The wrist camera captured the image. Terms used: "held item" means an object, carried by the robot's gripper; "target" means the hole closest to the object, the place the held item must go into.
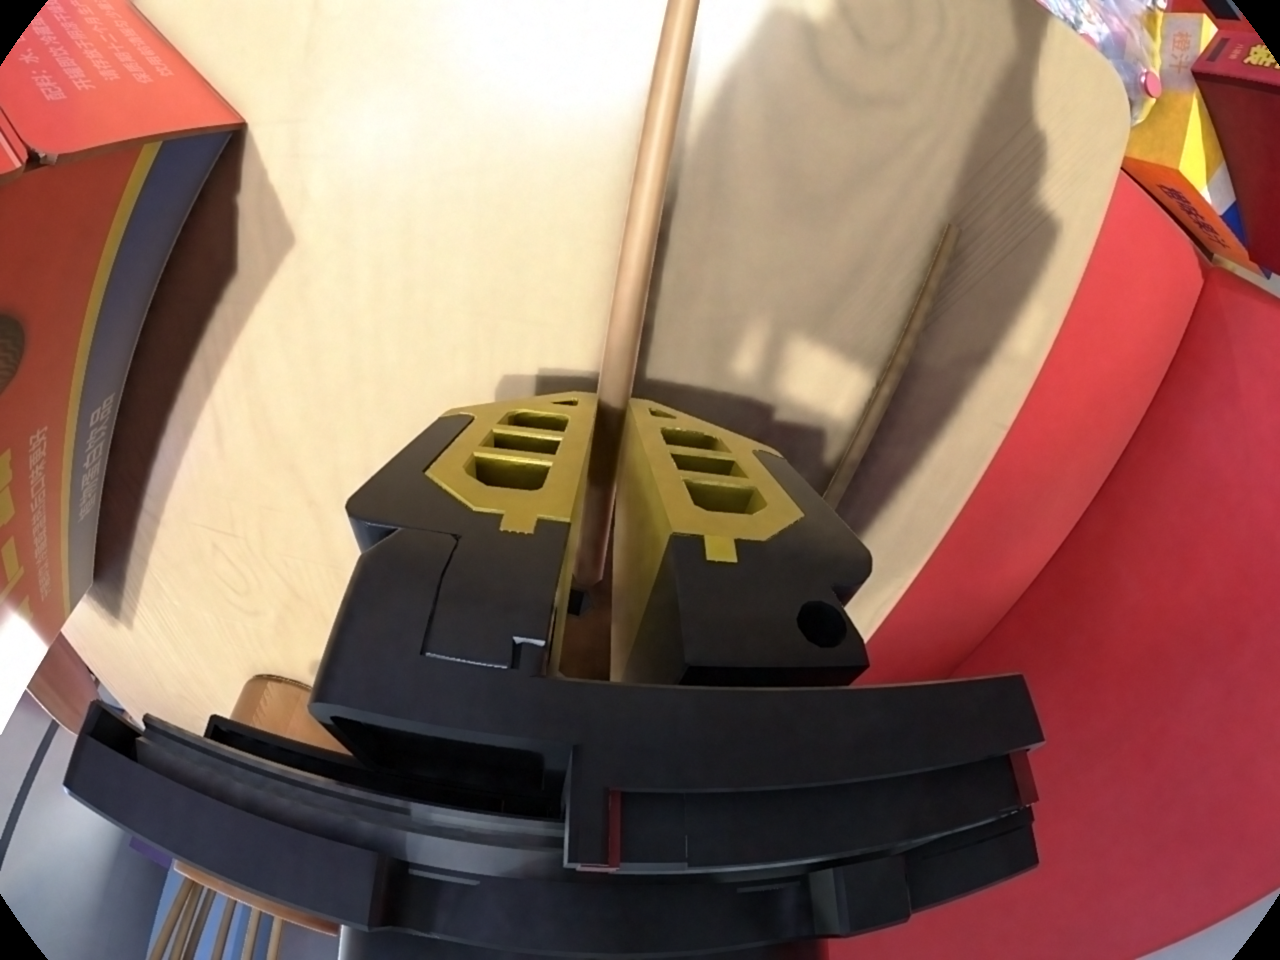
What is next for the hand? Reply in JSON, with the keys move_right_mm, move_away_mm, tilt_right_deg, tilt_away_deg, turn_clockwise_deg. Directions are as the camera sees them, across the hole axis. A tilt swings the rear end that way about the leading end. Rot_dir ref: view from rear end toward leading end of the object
{"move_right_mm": -2.3, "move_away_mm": -5.6, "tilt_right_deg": 4, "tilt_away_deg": -4, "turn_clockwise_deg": 0}
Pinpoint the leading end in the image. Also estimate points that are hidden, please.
(587, 575)
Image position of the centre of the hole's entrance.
(572, 601)
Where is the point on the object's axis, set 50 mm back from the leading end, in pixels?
(613, 397)
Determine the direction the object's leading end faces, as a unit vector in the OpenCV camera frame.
[-0.16, 0.84, 0.51]
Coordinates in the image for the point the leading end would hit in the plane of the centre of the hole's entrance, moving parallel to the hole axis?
(584, 588)
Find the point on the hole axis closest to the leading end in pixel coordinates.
(575, 589)
